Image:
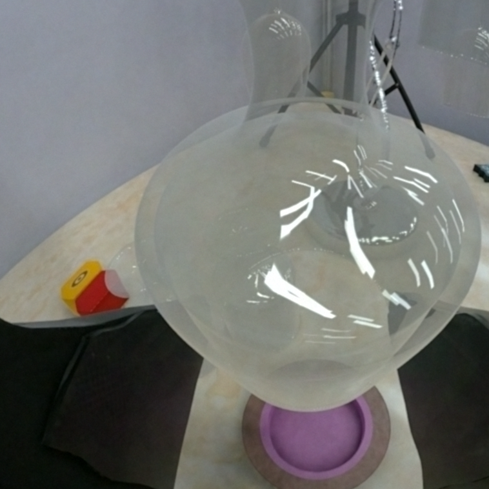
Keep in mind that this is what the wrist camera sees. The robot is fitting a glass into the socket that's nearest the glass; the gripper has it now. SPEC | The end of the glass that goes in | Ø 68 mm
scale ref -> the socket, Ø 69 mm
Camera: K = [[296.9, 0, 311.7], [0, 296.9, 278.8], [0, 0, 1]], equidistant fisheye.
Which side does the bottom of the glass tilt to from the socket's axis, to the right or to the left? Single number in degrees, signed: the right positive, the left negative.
-1

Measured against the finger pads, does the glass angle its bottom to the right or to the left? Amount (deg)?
Left, 1 degree

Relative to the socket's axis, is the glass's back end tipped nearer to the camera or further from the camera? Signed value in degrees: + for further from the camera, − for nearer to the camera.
-13

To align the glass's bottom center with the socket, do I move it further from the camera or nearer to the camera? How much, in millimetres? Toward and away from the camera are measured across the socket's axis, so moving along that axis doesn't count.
Nearer, 11.5 mm

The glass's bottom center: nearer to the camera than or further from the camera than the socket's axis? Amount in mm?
Further, 11.5 mm

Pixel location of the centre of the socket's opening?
(316, 424)

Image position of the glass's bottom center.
(307, 321)

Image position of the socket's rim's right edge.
(365, 423)

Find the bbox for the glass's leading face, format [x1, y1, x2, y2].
[220, 248, 394, 411]

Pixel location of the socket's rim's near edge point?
(316, 472)

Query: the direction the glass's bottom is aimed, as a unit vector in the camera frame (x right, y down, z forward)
[-0.02, 0.49, 0.87]

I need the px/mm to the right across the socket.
1.4

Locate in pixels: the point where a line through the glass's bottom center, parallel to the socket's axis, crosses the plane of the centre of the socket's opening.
(309, 409)

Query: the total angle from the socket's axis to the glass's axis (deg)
13 degrees
